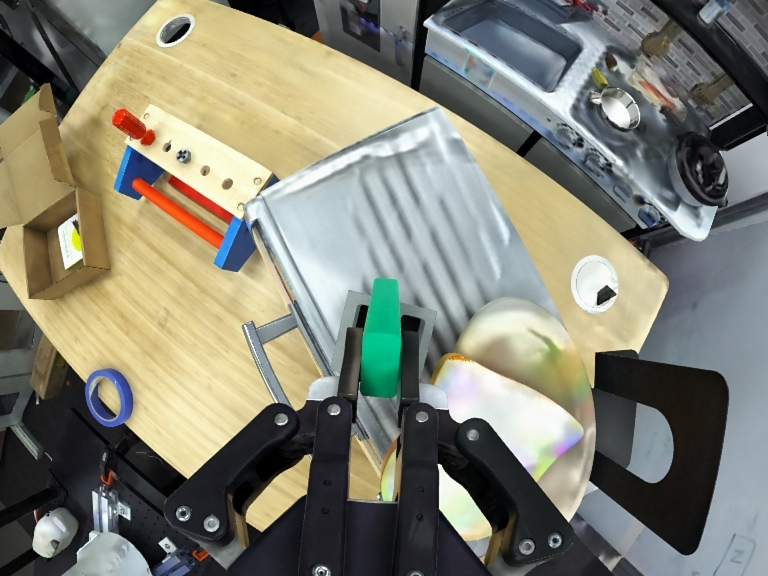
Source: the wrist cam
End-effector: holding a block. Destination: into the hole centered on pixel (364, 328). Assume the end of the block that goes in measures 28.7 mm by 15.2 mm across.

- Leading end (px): (384, 300)
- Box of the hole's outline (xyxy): [347, 303, 381, 353]
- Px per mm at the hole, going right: 1.6
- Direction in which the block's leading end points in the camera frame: [0.02, -0.26, 0.97]
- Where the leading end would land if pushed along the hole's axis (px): (384, 301)
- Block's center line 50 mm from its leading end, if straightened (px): (384, 298)
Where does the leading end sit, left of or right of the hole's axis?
Right
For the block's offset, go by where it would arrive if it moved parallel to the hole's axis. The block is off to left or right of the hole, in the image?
Right
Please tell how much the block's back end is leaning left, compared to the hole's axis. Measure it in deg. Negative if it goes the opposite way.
1
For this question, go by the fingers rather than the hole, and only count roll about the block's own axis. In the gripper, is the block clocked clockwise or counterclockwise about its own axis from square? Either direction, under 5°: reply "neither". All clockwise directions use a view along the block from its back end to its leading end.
neither
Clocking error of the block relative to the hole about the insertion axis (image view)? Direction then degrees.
CCW 9 deg
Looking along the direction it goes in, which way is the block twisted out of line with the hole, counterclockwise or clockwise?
It's twisted 9° counterclockwise out of line.
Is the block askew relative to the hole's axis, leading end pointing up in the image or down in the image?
Up
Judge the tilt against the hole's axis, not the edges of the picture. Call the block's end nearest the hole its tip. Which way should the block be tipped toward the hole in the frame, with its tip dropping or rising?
dropping
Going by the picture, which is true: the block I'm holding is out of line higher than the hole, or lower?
higher
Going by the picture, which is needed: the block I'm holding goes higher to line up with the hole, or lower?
lower
